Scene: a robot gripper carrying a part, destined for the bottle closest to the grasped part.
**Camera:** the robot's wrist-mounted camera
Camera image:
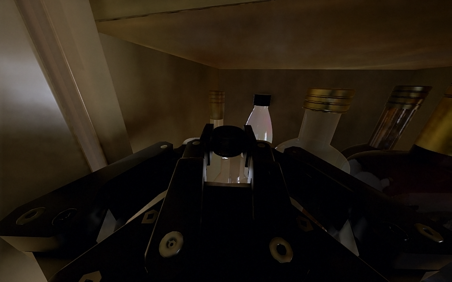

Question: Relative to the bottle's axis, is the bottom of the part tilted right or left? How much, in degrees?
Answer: 0 deg
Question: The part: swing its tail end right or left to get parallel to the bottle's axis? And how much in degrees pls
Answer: 0 deg
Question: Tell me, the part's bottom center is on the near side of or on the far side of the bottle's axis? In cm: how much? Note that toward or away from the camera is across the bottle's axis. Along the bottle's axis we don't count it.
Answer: near side, 0.17 cm
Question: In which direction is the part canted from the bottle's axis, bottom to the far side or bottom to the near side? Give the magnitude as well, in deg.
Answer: far side, 4 deg
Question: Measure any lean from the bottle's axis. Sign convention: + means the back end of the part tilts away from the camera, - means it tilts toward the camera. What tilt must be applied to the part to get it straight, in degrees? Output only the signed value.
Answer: +4
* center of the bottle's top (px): x=232, y=160
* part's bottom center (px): x=227, y=148
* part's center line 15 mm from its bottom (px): x=228, y=134
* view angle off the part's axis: 59 deg
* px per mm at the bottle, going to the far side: 0.5
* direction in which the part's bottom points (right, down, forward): [-0.03, 0.88, 0.47]
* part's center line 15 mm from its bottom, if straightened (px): x=228, y=134
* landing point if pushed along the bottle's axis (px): x=227, y=160
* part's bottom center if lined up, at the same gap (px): x=233, y=148
